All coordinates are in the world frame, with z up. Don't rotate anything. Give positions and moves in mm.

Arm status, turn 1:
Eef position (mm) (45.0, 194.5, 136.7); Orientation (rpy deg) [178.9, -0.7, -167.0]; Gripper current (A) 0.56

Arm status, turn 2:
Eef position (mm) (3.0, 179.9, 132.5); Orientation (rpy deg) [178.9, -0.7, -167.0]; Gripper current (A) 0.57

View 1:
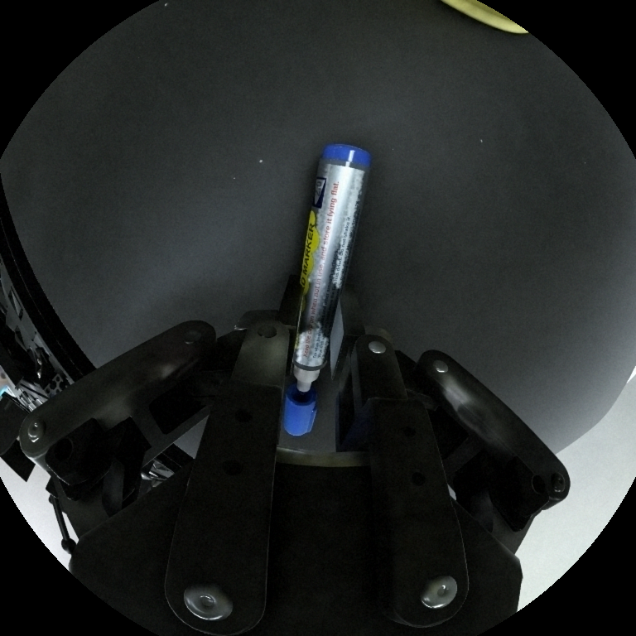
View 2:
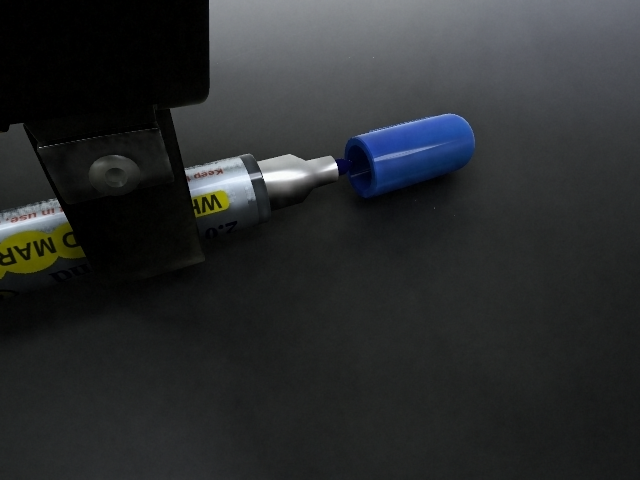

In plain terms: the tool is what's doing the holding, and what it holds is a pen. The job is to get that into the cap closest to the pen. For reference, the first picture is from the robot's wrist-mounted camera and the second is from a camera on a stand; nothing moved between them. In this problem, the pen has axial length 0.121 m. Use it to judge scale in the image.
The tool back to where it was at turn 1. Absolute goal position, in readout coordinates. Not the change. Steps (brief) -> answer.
Now at (3.0, 179.9, 132.5)
Move by (42.0, 14.6, 4.2)
x: 3.0 + 42.0 = 45.0
y: 179.9 + 14.6 = 194.5
z: 132.5 + 4.2 = 136.7
Answer: (45.0, 194.5, 136.7)

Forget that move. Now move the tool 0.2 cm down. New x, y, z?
(3.0, 179.9, 130.5)

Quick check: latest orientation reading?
[178.9, -0.7, -167.0]
